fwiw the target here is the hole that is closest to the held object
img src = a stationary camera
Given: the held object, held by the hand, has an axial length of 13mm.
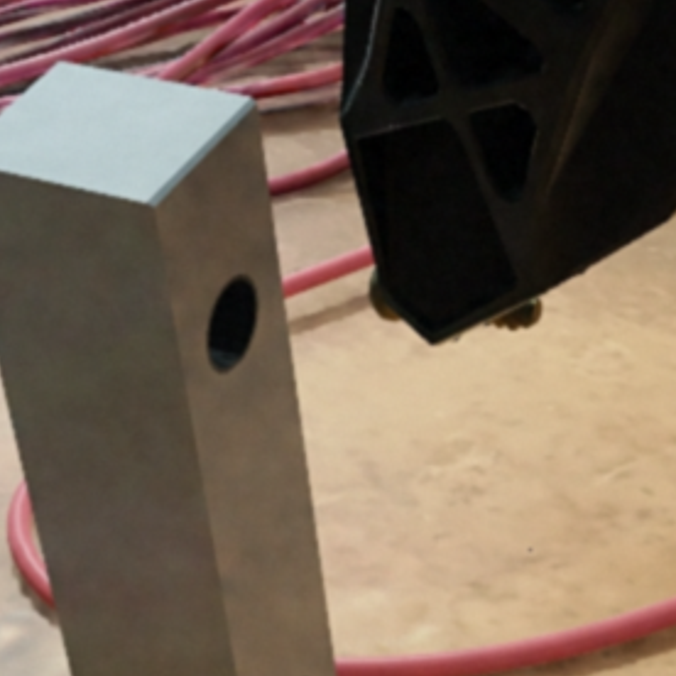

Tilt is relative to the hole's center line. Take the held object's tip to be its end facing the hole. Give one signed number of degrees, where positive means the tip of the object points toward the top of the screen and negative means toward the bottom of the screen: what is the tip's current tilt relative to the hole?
-2

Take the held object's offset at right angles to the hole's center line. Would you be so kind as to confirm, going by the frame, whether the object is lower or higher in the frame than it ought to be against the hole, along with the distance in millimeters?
Higher, 5.9 mm
